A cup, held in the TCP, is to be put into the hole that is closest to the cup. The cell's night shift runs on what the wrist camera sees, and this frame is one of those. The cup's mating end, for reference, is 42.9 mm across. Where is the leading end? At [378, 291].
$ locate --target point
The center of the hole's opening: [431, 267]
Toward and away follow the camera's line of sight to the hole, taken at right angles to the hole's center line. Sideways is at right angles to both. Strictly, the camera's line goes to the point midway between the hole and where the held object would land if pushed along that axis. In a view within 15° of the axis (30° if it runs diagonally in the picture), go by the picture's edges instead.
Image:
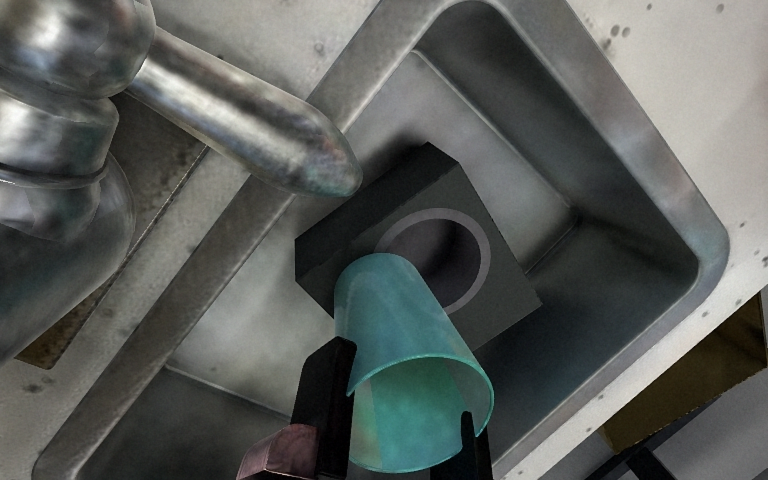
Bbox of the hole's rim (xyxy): [380, 218, 480, 312]
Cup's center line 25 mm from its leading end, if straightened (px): [391, 326]
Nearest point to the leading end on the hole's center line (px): [431, 268]
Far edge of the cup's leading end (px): [395, 321]
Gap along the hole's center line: 0.5 mm
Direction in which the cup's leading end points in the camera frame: [-0.19, -0.44, 0.88]
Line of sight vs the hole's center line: 35 deg

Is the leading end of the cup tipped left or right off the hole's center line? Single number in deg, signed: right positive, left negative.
1
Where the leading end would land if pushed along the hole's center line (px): [378, 290]
